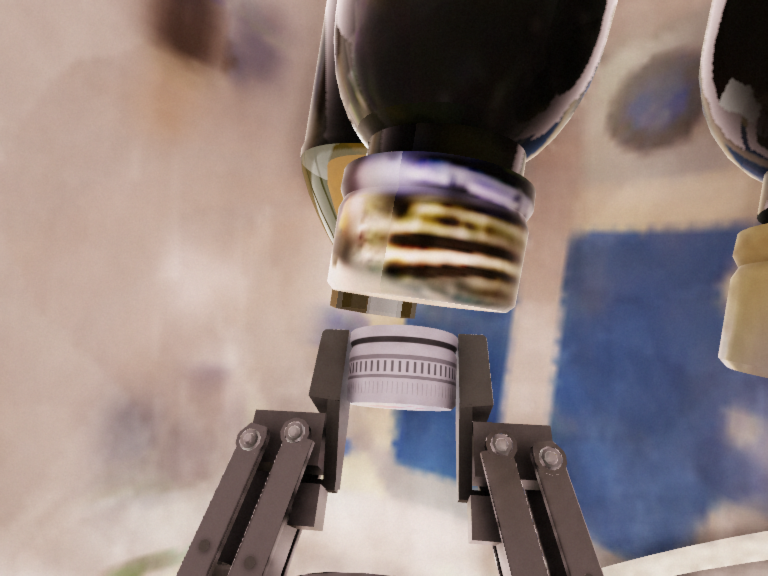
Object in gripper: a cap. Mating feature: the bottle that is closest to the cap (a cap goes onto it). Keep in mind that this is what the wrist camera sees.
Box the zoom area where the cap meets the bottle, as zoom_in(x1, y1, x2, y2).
zoom_in(240, 260, 530, 550)
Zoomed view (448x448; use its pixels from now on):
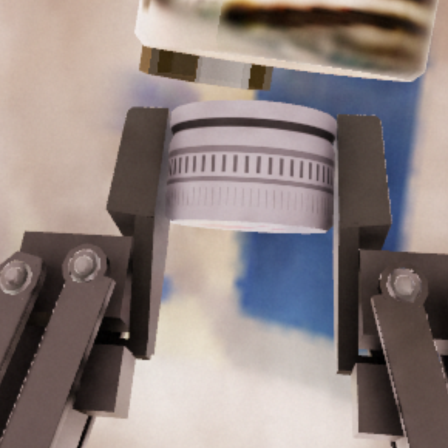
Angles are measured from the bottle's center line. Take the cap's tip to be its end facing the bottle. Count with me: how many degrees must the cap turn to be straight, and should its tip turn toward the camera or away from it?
18 degrees, toward the camera.
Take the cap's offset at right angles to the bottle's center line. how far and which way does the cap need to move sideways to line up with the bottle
9.8 mm left
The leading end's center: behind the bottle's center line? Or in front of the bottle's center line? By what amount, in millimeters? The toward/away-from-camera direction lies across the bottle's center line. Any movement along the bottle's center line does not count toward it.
Can't tell exactly from this view: probably between 12.0 mm in front and 6.0 mm behind. I'd look again from closer, or from another side.
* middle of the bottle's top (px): (203, 80)
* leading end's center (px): (253, 119)
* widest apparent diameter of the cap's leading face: 164 px
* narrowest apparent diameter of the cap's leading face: 35 px
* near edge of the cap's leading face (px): (257, 100)
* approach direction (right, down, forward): [0.16, -0.99, 0.01]
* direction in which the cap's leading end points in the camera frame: [0.06, -0.95, 0.32]
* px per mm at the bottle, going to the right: 5.6
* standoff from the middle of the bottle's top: 5.4 mm
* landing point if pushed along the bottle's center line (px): (257, 89)
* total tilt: 19°
